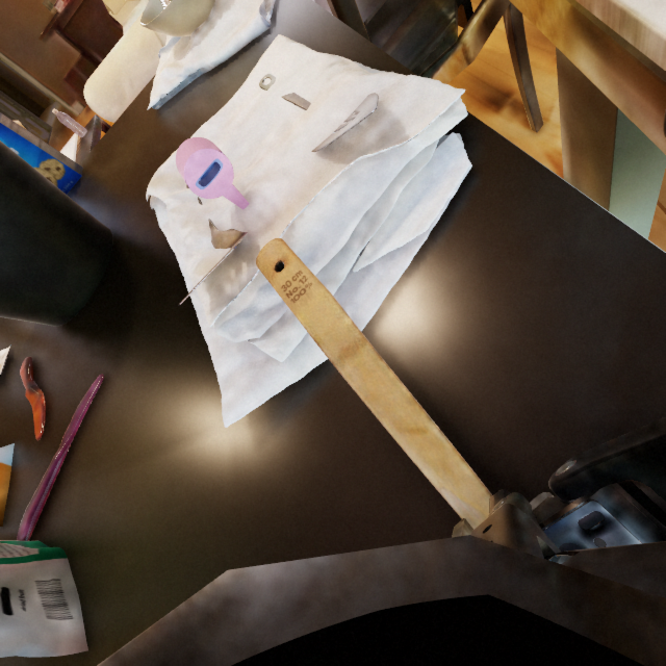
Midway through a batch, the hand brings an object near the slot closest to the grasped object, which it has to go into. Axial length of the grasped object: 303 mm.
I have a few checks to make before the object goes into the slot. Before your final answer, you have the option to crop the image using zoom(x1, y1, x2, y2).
zoom(170, 160, 390, 380)
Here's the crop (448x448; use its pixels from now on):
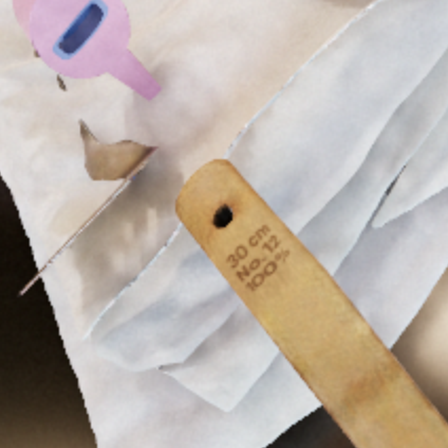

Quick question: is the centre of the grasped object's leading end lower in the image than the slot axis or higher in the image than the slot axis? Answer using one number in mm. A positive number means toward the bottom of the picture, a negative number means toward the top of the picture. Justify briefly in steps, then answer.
Leading end at [197, 181], slot at [81, 30]
Gap along the axis ≈ 124.6 mm
Pushed straight in, it lands at [82, 30]
Its miss has a component of 1.0 px toward the bottom of the picture
Scale that way ≈ 2.61 px/mm
Offset = 1.0 / 2.61 = 0.4 mm
Answer: 0.4

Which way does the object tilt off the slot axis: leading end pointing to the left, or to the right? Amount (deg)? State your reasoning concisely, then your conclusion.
Leading end at [197, 181]
50 mm back along its center line: [284, 286]
If it were straight, that would be at [270, 276]
The difference has a component of 14.3 px to the right
At about 3.7 px/mm, that's 14.3 / 3.7 = 3.9 mm
Its back end leans asin(3.9 / 50) = 4° that way, so its leading end points to the left
Answer: Left, 4 degrees

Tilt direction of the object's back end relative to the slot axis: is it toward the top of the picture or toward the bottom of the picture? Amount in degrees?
Down, 6 degrees

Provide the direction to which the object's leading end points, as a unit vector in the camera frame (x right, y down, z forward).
[-0.55, -0.67, 0.51]

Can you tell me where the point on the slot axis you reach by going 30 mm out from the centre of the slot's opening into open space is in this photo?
[103, 58]

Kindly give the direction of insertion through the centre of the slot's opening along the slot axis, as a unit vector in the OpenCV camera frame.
[-0.48, -0.62, 0.62]

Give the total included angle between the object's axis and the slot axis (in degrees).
8 degrees
